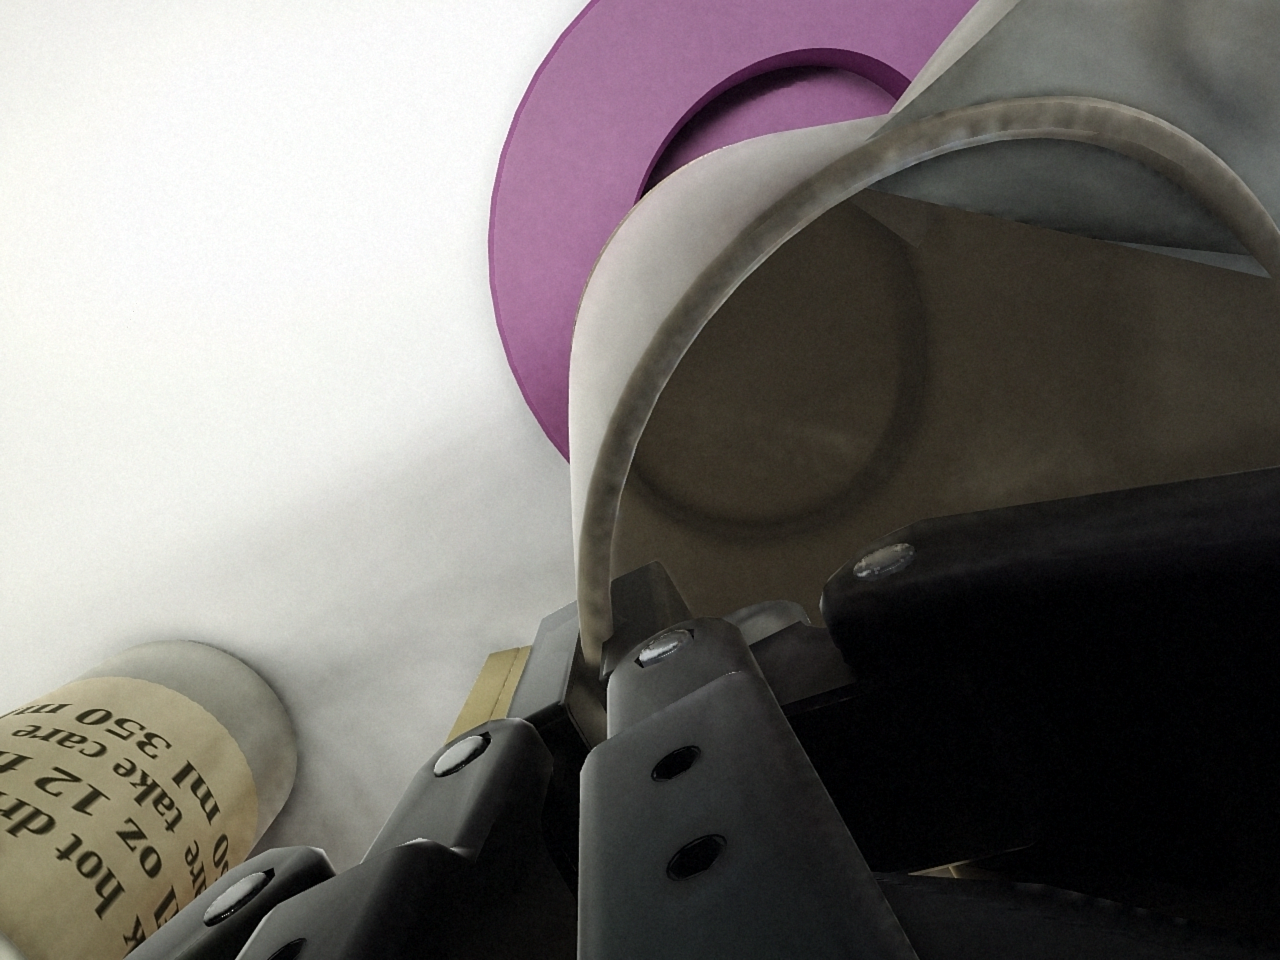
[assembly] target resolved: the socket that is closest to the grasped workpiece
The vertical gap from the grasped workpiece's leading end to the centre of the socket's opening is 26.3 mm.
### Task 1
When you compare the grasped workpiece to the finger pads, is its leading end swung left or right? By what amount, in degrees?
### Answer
Left, 1°
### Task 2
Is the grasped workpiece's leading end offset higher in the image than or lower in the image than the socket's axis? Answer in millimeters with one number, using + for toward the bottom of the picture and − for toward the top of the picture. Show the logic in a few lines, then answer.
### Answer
Leading end at (763, 357), socket at (809, 258)
Gap along the axis ≈ 26.3 mm
Pushed straight in, it lands at (753, 347)
Its miss has a component of 89.0 px toward the bottom of the picture
Scale that way ≈ 4.5 px/mm
Offset = 89.0 / 4.5 = 19.8 mm
Answer: +19.8
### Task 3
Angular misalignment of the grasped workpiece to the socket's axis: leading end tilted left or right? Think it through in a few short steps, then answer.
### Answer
Leading end at (763, 357)
50 mm back along its center line: (837, 424)
If it were straight, that would be at (795, 387)
The difference has a component of 45.1 px right
At about 6.59 px/mm, that's 45.1 / 6.59 = 6.8 mm
Its rear end leans asin(6.8 / 50) = 8° that way, so its leading end points left
Answer: Left
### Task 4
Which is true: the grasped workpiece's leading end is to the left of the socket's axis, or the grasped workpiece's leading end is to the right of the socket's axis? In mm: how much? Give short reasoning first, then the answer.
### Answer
Leading end at (763, 357), socket at (809, 258)
Gap along the axis ≈ 26.3 mm
Pushed straight in, it lands at (753, 347)
Its miss has a component of 54.1 px left
Scale that way ≈ 4.45 px/mm
Offset = 54.1 / 4.45 = 12.2 mm
Answer: Left, 12.2 mm
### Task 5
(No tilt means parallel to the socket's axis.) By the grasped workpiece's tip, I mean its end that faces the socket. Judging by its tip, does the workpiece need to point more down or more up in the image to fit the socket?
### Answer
down
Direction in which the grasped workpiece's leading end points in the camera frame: [-0.11, -0.32, 0.94]
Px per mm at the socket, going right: 4.5
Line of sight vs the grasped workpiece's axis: 18°
